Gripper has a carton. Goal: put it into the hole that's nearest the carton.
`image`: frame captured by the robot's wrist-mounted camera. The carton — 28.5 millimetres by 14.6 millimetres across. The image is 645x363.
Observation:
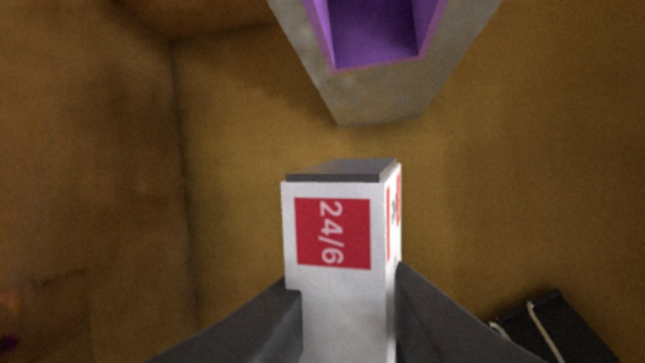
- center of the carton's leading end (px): [351, 164]
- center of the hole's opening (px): [377, 30]
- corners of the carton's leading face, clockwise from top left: [279, 174], [331, 158], [400, 157], [385, 174]
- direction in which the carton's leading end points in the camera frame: [-0.03, -0.99, -0.13]
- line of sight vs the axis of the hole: 67°
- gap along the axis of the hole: 20.6 mm
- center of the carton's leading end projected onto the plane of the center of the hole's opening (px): [337, 46]

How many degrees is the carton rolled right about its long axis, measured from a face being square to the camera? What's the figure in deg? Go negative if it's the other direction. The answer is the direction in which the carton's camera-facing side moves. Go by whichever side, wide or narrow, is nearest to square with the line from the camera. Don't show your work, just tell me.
-12

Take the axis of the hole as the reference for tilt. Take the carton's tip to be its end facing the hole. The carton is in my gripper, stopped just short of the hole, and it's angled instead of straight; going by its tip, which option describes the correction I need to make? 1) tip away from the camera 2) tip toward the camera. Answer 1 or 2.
1

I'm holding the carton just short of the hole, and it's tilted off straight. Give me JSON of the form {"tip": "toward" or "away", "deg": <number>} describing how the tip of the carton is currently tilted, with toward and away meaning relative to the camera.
{"tip": "toward", "deg": 8}

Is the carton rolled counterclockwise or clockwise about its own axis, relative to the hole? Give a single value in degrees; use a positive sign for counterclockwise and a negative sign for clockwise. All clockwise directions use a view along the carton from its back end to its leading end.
9

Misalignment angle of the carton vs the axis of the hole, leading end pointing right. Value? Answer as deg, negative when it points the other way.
6

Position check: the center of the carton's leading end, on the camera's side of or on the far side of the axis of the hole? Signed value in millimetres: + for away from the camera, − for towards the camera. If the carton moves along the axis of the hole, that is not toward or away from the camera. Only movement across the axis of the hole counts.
3.5

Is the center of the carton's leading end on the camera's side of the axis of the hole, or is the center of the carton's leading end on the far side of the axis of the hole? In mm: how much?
far side, 3.5 mm
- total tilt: 10°
